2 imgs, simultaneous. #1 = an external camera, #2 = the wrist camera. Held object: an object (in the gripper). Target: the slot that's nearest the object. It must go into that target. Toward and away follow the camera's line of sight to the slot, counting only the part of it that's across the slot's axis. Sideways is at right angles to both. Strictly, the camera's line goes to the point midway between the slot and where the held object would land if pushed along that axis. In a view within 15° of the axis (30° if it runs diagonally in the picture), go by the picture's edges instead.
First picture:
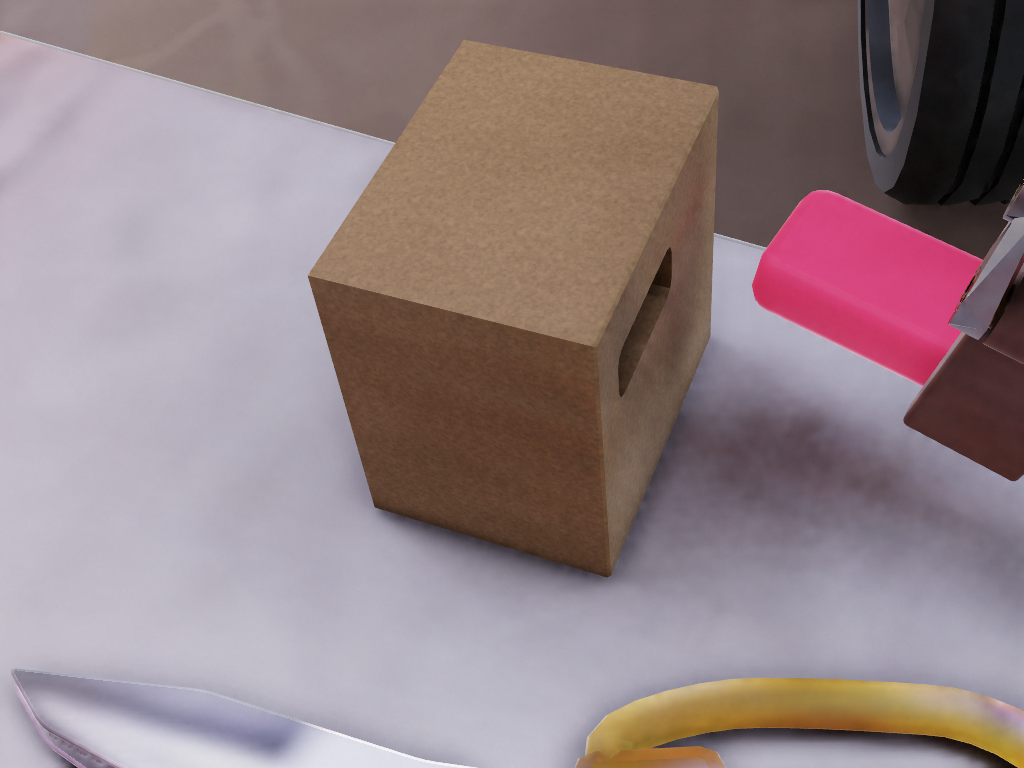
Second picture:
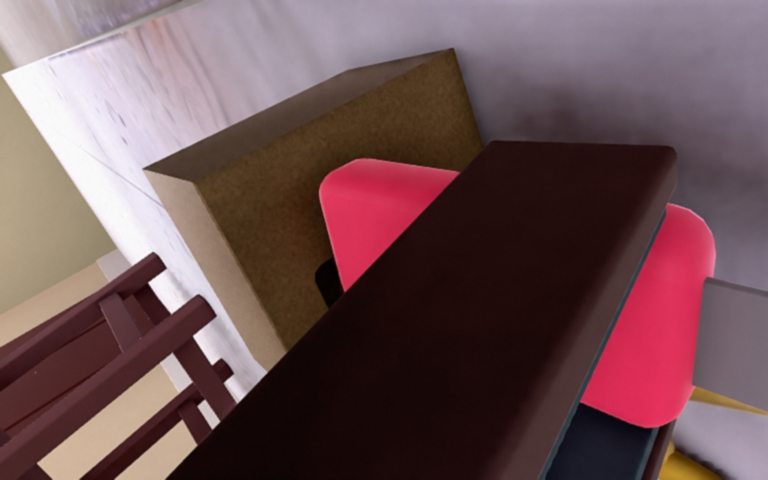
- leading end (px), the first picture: [777, 239]
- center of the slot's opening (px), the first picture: [646, 321]
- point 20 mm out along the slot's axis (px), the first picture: [757, 348]
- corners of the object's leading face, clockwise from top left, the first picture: [810, 182], [796, 223], [743, 297], [757, 256]
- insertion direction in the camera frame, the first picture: [-0.92, -0.24, 0.30]
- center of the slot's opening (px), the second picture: [357, 308]
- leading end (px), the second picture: [347, 230]
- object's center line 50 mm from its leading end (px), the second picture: [625, 311]
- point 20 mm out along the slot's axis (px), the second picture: [409, 335]
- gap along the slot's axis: 16.5 mm
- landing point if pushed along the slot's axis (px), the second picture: [308, 219]
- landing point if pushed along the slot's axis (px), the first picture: [689, 220]
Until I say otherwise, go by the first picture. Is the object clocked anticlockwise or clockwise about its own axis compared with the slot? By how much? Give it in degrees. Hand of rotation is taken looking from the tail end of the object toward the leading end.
clockwise, 6.1 deg
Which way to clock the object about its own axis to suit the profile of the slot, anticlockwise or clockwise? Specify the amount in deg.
anticlockwise, 6.1 deg
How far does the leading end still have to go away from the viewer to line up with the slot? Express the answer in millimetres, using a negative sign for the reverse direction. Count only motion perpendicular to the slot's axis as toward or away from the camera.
-15.3
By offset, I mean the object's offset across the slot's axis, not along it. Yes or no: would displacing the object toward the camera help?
Yes
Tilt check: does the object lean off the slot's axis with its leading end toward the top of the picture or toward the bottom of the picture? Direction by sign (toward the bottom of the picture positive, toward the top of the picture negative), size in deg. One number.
-12.9
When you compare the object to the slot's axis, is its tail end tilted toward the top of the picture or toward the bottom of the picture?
down
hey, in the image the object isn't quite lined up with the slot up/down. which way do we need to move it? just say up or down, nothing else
down
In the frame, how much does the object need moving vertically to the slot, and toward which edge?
19.2 mm, toward the bottom edge
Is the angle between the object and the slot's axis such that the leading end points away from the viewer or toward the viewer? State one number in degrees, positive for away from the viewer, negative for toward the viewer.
-0.6
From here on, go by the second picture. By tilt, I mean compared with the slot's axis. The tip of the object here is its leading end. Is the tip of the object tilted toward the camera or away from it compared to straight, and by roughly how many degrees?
Toward the camera, 12.8°
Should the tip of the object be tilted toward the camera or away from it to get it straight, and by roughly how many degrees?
Away from the camera, 12.8°
